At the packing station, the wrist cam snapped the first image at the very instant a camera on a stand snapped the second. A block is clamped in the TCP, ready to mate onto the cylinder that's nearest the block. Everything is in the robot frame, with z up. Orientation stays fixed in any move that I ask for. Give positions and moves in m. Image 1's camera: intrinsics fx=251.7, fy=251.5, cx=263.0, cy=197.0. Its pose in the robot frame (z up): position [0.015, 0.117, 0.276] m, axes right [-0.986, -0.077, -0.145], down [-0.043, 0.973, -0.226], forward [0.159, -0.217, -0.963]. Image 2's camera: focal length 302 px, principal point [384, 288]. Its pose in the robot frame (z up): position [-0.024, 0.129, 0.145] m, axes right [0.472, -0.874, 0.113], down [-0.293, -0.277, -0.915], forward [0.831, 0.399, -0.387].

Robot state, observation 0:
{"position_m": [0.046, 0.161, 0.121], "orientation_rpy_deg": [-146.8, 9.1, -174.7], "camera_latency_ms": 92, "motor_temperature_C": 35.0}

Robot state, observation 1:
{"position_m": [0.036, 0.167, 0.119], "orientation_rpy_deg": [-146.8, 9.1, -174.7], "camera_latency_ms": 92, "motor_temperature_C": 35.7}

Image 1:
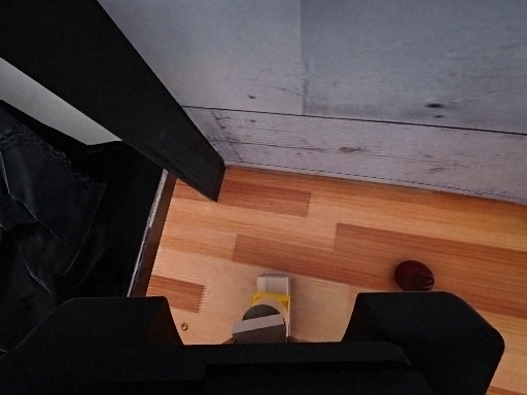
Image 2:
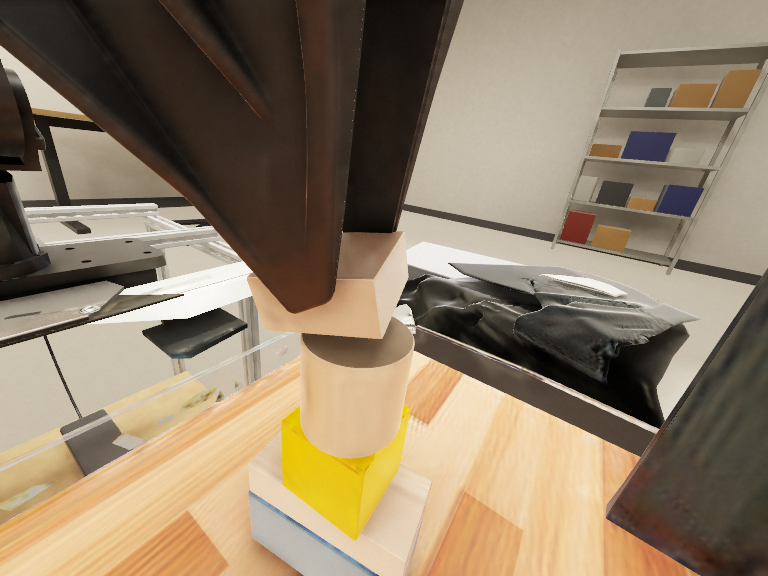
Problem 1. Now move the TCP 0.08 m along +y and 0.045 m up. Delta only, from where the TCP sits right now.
[0.000, 0.080, 0.045]
